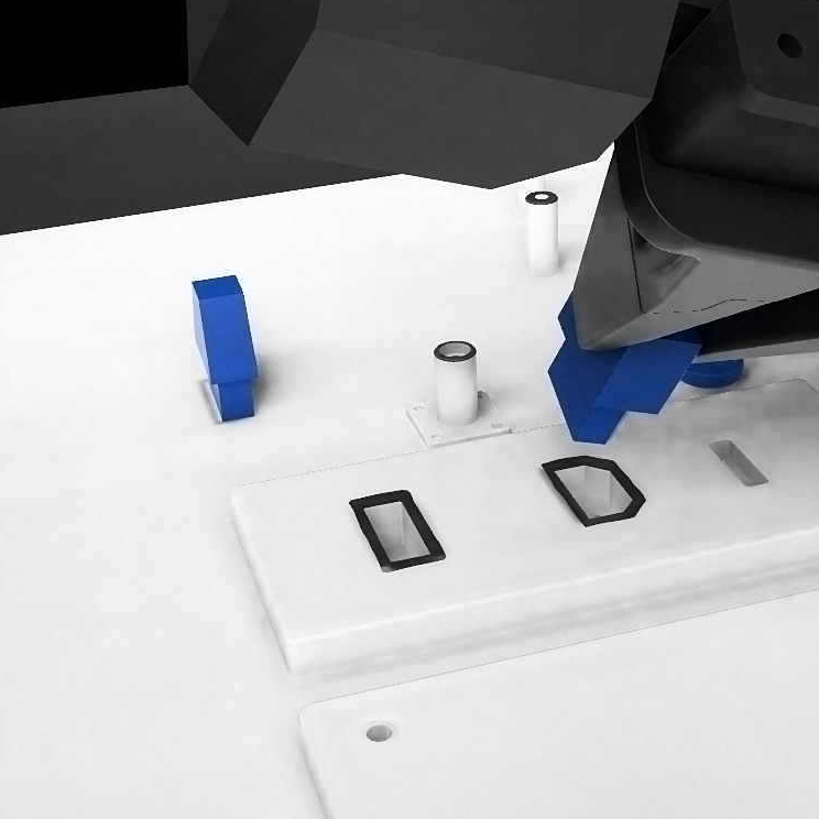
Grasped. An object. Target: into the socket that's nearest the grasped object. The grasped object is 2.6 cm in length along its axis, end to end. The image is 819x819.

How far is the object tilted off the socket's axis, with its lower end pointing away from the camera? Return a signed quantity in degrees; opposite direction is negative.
11

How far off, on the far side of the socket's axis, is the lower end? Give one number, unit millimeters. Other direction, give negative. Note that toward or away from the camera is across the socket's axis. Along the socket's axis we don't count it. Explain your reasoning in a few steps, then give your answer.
Lower end at (581, 407), socket at (596, 487)
Gap along the axis ≈ 21.0 mm
Pushed straight in, it lands at (580, 513)
Its miss has a component of 25.9 px closer to the camera
Scale that way ≈ 3.02 px/mm
Offset = 25.9 / 3.02 = 8.6 mm
=> -8.6

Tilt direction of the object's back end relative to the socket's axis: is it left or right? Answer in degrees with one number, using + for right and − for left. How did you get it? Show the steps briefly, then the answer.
Lower end at (581, 407)
10 mm back along its center line: (606, 365)
If it were straight, that would be at (581, 354)
The difference has a component of 25.2 px right
At about 6.13 px/mm, that's 25.2 / 6.13 = 4.1 mm
Its back end leans asin(4.1 / 10) = 24° that way, so its lower end points left
=> 24
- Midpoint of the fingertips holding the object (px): (621, 334)
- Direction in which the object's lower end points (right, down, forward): [-0.35, 0.66, 0.66]
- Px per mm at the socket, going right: 5.6
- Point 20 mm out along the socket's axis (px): (597, 388)
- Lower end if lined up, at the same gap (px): (597, 383)
